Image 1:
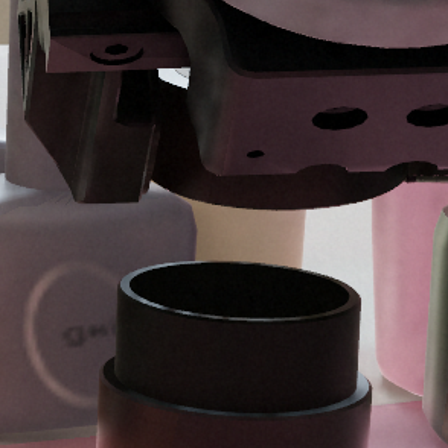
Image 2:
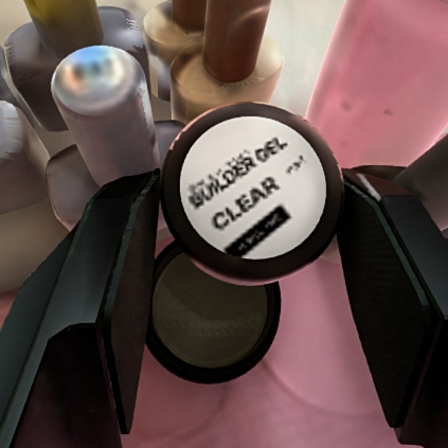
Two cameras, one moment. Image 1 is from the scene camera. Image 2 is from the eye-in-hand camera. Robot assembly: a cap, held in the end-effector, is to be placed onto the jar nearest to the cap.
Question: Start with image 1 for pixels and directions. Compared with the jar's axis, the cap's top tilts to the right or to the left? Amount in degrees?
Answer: 3° left
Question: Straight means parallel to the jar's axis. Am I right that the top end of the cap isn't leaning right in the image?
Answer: Yes
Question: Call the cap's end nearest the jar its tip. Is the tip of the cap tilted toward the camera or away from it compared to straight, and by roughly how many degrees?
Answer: Away from the camera, 6°
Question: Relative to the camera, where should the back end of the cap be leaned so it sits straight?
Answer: Away from the camera
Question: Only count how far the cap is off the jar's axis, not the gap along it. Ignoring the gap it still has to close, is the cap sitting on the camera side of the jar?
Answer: No
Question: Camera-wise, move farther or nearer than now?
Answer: Nearer
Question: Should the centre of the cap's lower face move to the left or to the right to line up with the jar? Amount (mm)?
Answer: 4 mm left
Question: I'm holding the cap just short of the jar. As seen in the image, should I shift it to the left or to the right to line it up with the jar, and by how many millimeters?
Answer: To the left, 4 mm
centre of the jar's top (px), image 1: [239, 288]
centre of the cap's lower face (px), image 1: [275, 169]
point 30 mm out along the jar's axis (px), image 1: [252, 68]
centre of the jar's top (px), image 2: [212, 297]
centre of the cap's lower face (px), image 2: [248, 201]
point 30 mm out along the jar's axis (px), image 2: [223, 278]
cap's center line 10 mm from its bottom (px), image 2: [251, 190]
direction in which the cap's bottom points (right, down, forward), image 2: [-0.05, 0.33, 0.94]
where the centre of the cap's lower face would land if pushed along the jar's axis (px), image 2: [241, 215]
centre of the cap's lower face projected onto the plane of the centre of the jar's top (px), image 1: [270, 254]
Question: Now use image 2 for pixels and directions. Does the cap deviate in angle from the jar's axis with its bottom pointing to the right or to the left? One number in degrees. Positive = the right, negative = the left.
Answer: +3
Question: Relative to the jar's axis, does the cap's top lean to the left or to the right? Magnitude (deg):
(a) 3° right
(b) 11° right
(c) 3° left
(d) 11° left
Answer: c
